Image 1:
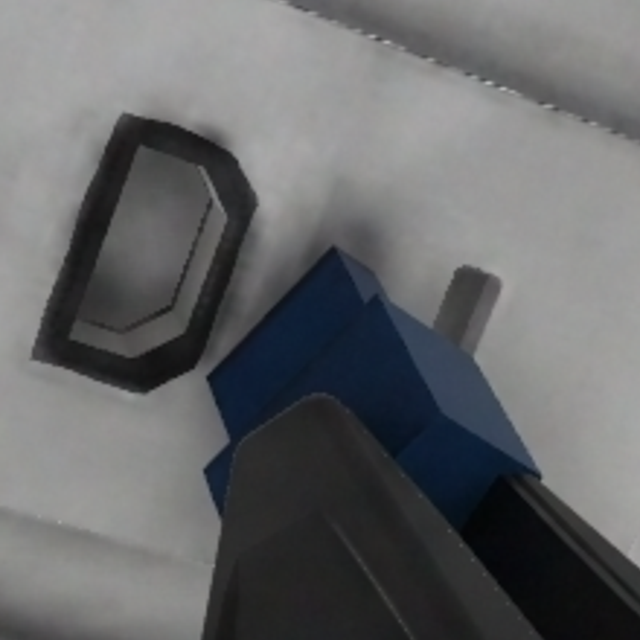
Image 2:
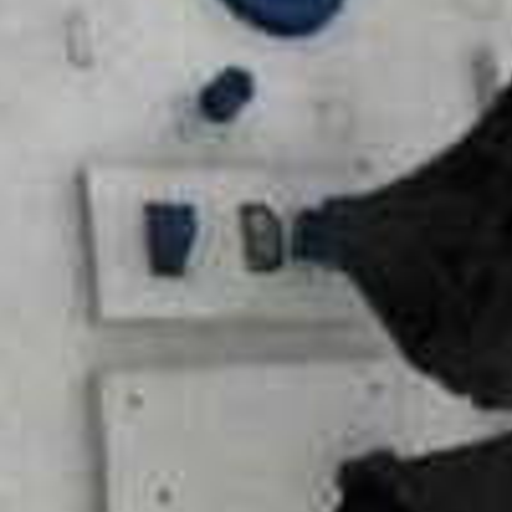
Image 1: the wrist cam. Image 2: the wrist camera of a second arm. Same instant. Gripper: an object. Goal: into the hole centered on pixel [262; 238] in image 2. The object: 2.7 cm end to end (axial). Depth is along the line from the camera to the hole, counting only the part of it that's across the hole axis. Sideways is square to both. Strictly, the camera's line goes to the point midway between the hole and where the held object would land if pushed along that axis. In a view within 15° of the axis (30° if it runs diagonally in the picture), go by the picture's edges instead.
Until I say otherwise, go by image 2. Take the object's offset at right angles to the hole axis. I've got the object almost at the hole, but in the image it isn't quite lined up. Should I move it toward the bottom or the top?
top
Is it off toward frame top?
No
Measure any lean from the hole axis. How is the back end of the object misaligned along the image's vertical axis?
Tilted down
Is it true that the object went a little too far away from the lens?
Yes
